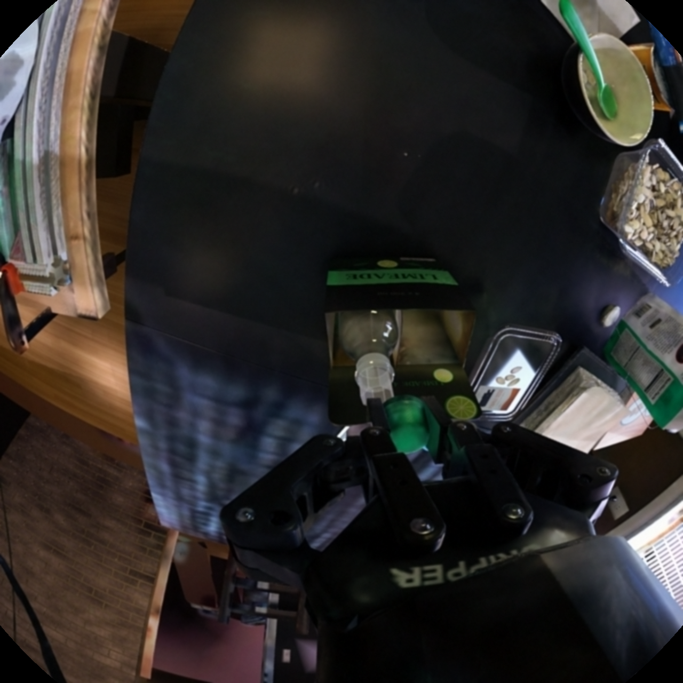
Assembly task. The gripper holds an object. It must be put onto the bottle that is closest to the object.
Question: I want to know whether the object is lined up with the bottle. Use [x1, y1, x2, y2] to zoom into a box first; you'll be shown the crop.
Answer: [330, 330, 480, 480]
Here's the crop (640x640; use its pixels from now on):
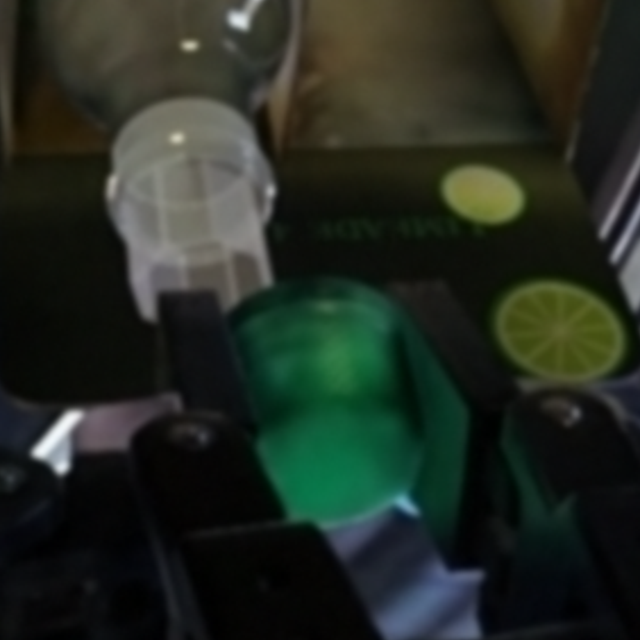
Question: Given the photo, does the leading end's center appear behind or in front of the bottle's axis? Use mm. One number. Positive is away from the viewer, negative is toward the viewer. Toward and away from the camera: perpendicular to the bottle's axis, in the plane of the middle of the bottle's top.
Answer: -7.2
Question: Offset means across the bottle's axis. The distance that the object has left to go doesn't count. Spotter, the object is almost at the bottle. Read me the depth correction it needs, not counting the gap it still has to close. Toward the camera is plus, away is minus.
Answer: -7.2 mm
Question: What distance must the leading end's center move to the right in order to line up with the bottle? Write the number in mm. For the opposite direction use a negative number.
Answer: -12.1
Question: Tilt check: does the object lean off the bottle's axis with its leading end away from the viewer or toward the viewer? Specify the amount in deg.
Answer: 1 degree away
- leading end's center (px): (303, 345)
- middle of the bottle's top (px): (203, 286)
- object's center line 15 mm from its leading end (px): (320, 436)
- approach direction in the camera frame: [-0.01, -0.58, 0.81]
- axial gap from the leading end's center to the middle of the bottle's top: 20.3 mm
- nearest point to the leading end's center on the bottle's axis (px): (218, 395)
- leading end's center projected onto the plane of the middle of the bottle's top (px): (281, 236)
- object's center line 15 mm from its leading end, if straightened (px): (321, 436)
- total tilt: 1 degree
